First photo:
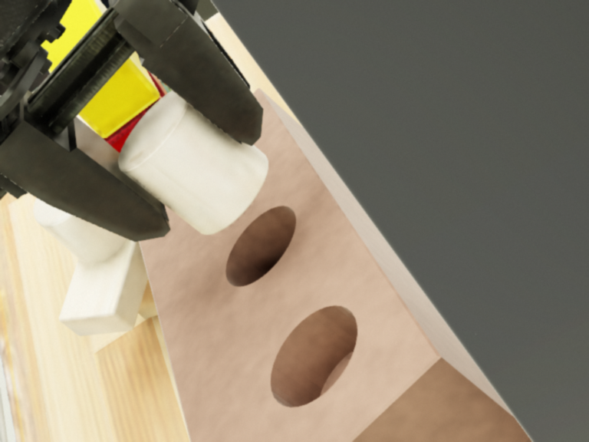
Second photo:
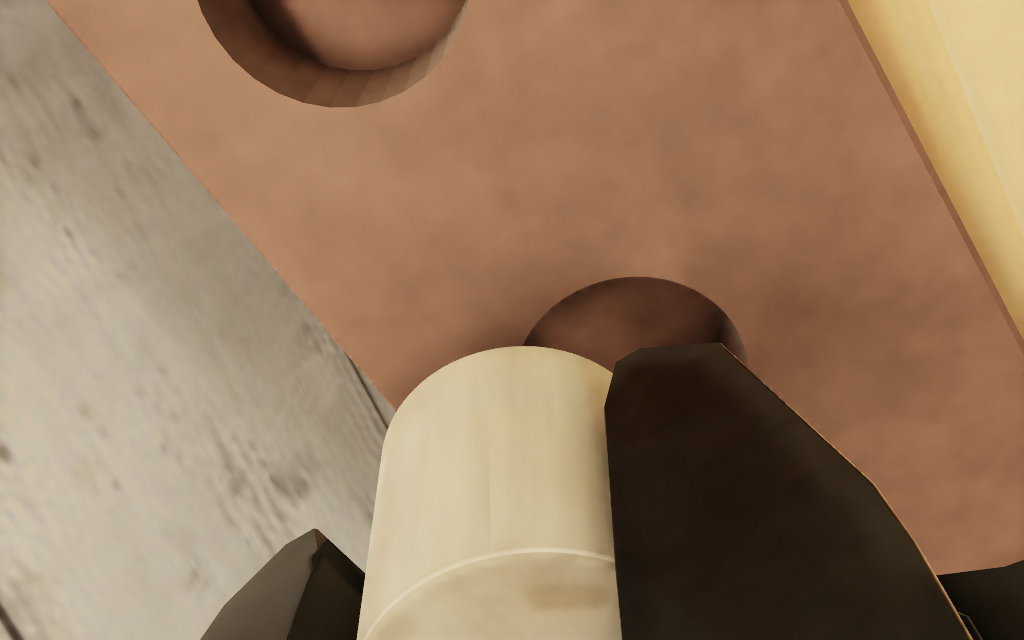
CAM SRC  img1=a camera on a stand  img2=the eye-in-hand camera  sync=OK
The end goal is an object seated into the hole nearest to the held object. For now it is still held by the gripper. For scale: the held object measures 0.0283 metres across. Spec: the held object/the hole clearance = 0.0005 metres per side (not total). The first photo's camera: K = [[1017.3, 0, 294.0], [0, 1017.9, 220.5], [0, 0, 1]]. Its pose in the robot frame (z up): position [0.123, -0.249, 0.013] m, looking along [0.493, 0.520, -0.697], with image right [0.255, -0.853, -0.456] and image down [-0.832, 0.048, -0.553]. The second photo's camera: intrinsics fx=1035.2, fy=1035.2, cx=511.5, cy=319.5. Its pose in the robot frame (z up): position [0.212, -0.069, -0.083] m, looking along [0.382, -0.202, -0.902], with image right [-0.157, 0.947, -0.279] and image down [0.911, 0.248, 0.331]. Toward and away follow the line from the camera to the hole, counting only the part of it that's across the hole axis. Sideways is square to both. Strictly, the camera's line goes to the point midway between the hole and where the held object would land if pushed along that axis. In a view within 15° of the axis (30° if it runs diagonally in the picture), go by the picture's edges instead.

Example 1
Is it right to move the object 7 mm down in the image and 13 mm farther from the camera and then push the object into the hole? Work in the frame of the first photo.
No. Swing the object's back end 2° closer to the camera, pivoting on its leading end. Then make that move, and slide it straight in.
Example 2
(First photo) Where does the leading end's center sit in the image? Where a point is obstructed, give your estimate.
(233,194)
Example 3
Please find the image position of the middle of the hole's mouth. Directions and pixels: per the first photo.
(260,245)
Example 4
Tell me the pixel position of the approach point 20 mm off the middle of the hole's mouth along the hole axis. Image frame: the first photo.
(213,208)
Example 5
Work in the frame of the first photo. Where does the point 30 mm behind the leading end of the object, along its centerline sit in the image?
(153,128)
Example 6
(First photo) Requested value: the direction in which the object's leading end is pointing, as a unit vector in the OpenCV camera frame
[0.69, 0.57, 0.45]
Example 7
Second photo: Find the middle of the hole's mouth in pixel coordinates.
(630,383)
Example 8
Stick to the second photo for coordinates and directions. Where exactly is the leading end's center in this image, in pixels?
(520,464)
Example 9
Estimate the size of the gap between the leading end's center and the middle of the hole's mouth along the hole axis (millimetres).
24 mm
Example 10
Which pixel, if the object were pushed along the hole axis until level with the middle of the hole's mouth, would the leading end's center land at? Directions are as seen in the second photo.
(518,353)
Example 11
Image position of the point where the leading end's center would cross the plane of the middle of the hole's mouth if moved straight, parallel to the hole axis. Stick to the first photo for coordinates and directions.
(290,241)
